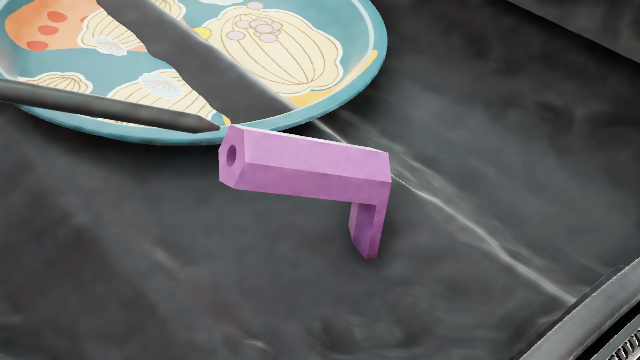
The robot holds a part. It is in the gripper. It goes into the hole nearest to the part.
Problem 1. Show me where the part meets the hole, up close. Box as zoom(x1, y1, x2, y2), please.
zoom(130, 70, 260, 200)
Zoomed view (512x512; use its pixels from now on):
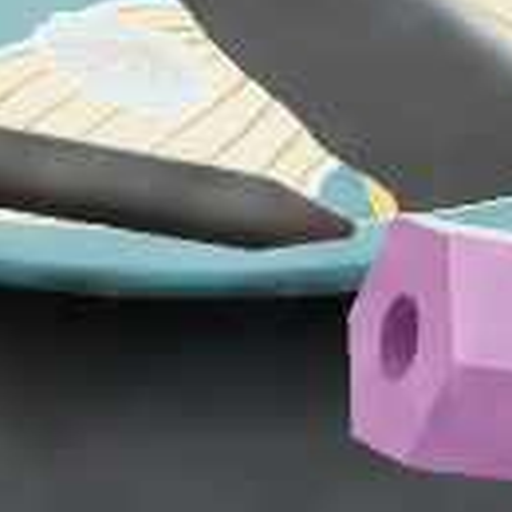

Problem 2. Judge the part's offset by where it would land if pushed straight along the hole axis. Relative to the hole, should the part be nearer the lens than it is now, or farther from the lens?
Nearer

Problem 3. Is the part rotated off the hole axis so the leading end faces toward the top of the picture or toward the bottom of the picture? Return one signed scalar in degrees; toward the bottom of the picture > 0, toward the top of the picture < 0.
+0.5

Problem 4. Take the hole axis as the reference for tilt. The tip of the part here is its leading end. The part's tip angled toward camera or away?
away
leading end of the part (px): (350, 228)
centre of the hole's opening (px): (399, 337)
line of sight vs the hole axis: 65.6°
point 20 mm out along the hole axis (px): (116, 297)
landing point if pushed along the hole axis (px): (394, 236)
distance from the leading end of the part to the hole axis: 0.76 cm
